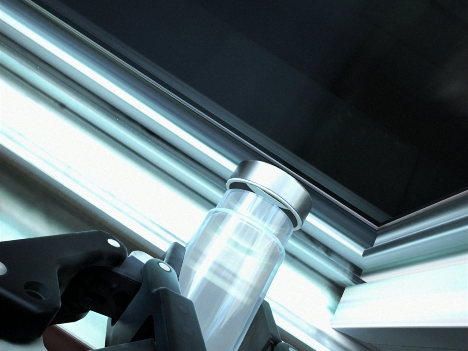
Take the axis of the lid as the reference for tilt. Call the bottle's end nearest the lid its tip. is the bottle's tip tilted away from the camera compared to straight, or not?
yes

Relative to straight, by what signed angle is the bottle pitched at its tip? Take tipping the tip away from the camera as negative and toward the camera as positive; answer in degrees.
-5°

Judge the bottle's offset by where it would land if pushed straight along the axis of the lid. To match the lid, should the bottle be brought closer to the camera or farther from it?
Farther

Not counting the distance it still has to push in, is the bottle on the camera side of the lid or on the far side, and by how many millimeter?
On the camera side, 5.1 mm.
